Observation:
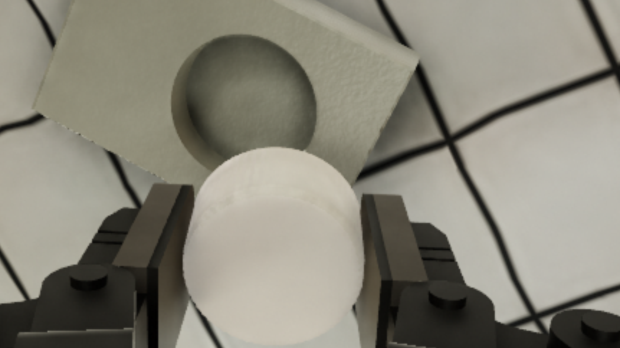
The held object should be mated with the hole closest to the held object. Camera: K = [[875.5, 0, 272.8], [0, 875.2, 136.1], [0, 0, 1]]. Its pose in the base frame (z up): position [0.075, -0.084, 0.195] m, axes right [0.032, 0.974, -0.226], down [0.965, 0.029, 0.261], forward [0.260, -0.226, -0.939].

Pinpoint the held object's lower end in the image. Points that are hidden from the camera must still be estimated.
(276, 225)
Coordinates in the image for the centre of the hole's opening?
(242, 109)
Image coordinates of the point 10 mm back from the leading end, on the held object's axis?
(274, 251)
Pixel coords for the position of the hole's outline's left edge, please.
(170, 105)
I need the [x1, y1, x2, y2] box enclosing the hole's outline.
[171, 34, 316, 181]
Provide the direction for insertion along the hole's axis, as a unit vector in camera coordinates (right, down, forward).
[0.23, -0.26, 0.94]
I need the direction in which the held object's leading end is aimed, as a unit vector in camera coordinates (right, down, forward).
[0.04, -0.37, 0.93]
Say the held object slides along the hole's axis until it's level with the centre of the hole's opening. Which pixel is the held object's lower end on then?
(305, 179)
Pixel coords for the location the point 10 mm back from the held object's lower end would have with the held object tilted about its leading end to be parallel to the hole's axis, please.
(263, 245)
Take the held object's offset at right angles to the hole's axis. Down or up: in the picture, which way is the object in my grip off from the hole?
down
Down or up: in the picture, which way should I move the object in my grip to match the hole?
up
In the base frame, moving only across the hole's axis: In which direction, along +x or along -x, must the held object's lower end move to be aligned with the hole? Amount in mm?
15.1 mm -x
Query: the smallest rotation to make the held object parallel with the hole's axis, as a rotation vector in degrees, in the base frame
[11, -6, 0]
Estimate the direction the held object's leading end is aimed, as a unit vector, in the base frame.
[-0.11, -0.18, -0.98]
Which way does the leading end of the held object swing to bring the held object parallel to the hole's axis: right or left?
right
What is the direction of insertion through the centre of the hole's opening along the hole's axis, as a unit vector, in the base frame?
[0.00, 0.00, -1.00]
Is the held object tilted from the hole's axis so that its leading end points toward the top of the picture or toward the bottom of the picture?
up
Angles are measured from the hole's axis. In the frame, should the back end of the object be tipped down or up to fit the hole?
up
